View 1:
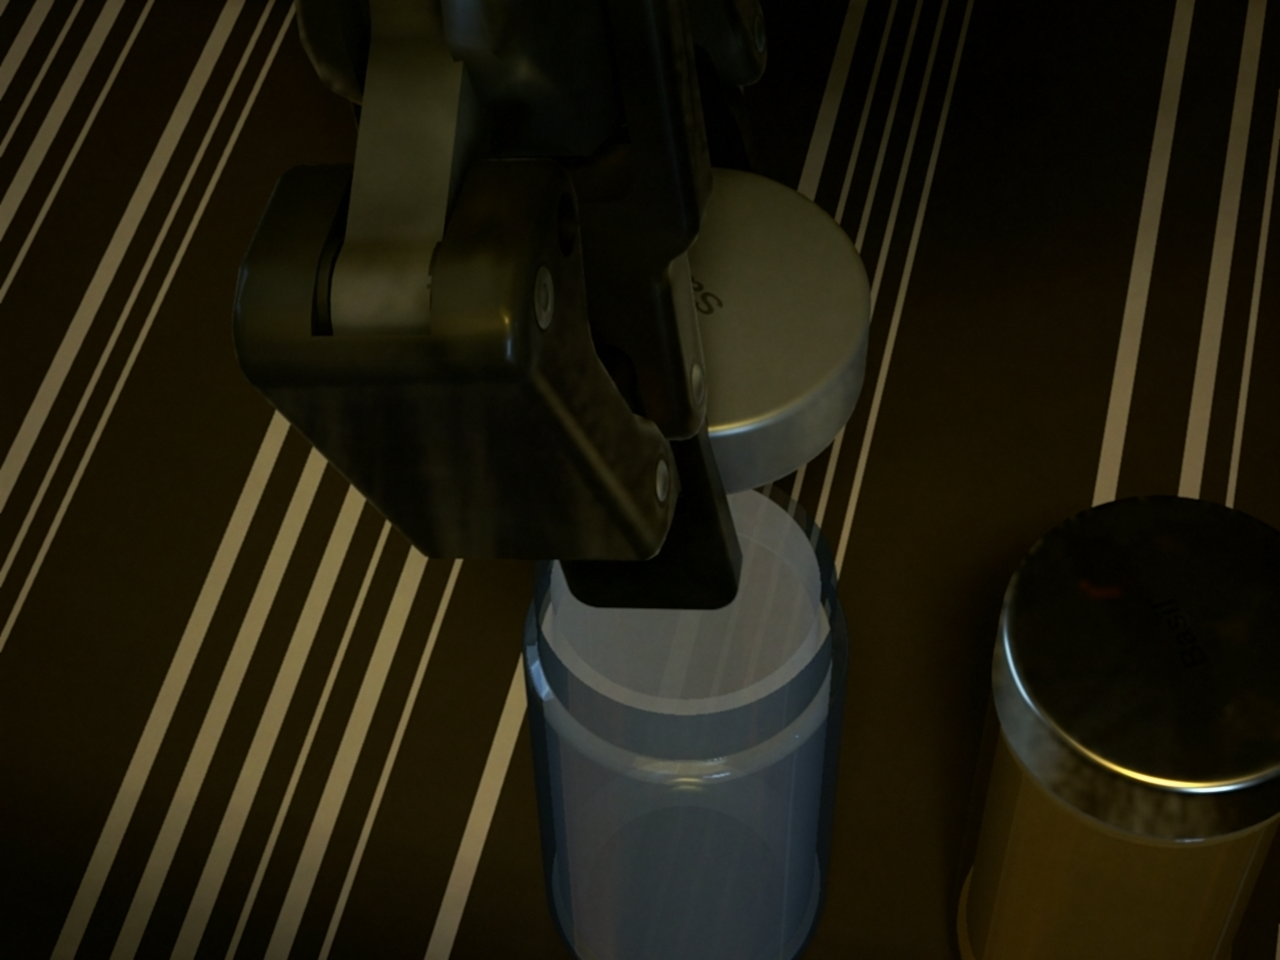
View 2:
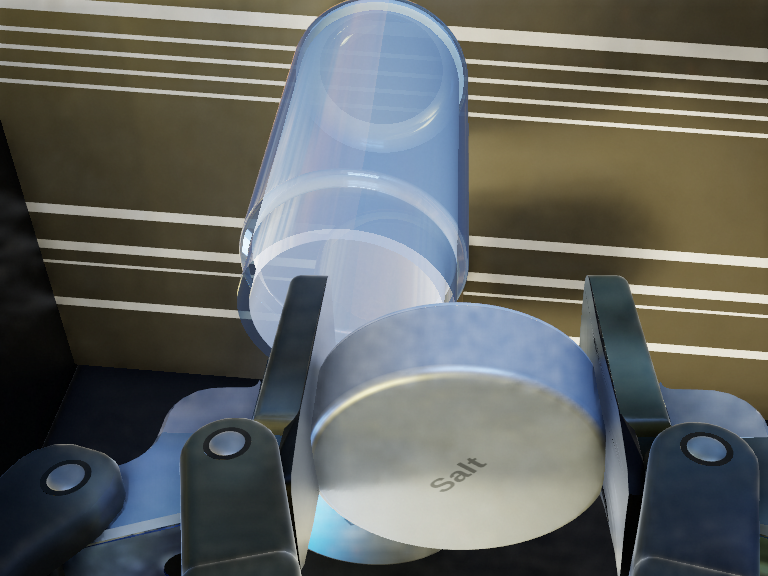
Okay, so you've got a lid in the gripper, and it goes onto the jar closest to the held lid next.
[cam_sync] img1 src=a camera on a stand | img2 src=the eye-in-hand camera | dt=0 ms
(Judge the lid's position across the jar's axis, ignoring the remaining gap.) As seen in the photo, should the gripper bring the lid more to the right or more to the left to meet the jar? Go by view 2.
It should bring it more to the left.

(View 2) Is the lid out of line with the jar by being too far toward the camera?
Yes

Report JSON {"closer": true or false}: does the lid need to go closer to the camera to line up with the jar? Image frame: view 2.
{"closer": false}

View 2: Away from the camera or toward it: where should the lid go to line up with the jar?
Away from it
